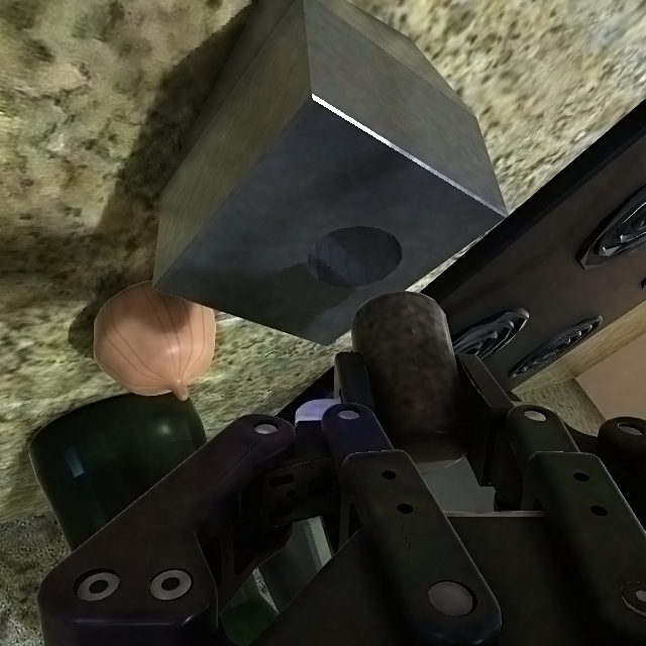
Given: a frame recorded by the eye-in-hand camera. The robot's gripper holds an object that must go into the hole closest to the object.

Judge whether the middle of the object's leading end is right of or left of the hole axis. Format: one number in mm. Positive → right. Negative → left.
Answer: 10.9
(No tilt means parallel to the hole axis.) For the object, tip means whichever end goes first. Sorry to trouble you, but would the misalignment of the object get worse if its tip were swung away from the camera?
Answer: Yes
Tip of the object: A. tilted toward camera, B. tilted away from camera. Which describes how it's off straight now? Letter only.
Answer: B
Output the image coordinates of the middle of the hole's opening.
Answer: (354, 258)
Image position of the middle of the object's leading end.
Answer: (396, 314)
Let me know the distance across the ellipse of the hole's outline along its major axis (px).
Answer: 97
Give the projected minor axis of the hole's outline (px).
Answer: 60
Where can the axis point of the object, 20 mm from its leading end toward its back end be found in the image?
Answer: (404, 369)
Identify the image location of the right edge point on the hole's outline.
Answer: (402, 251)
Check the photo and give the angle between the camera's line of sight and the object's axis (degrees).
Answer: 55
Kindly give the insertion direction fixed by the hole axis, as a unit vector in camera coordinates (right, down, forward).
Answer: [-0.07, -0.84, 0.54]
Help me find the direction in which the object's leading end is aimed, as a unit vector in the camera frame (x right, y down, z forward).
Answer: [-0.04, -0.82, 0.57]
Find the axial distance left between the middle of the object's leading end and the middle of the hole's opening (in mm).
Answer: 23.5
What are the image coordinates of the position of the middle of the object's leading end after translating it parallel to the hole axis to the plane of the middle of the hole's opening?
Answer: (386, 256)
